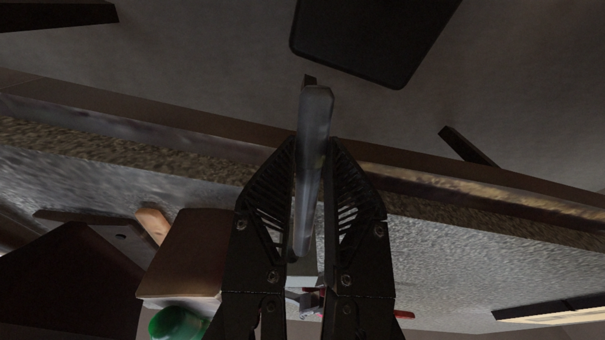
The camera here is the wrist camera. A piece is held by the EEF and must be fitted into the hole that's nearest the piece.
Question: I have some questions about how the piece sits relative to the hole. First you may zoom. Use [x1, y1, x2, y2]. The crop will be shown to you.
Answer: [260, 190, 360, 290]
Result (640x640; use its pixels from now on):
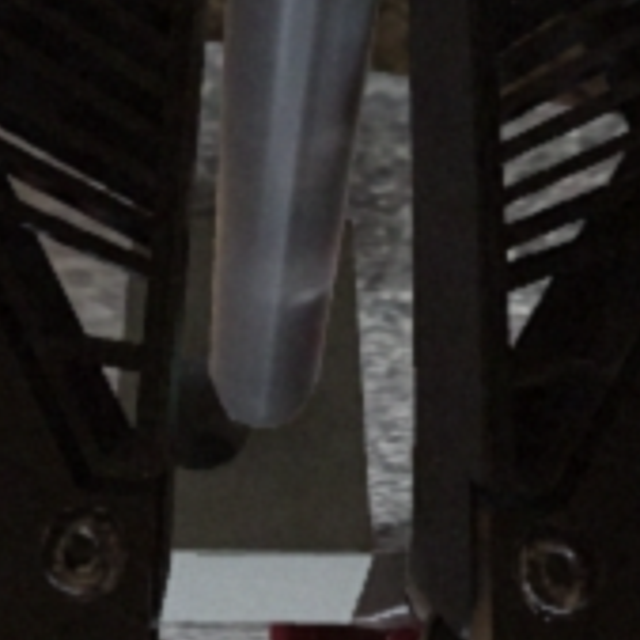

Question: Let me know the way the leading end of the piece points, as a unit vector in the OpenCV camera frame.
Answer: [-0.06, 0.81, 0.58]

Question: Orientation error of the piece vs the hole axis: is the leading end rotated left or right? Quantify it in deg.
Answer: Left, 0.1 degrees

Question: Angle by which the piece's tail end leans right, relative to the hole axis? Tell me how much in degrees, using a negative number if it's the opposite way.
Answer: 0.1

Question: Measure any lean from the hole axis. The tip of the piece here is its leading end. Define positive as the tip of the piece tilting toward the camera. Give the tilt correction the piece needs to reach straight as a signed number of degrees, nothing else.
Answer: -7.3

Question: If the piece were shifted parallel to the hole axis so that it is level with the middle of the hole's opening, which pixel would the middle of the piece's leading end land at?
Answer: (256, 439)

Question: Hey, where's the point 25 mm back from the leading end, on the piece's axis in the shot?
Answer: (273, 279)

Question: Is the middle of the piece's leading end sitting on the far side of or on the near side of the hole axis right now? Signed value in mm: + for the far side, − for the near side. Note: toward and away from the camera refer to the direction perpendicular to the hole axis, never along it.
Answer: -4

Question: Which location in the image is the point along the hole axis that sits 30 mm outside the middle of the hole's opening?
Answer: (202, 326)

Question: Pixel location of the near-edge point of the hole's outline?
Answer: (194, 471)

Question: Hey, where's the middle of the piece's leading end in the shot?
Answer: (262, 382)

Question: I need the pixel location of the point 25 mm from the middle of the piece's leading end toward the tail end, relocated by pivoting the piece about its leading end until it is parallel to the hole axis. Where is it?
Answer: (271, 301)

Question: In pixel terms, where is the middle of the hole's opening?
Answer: (199, 411)
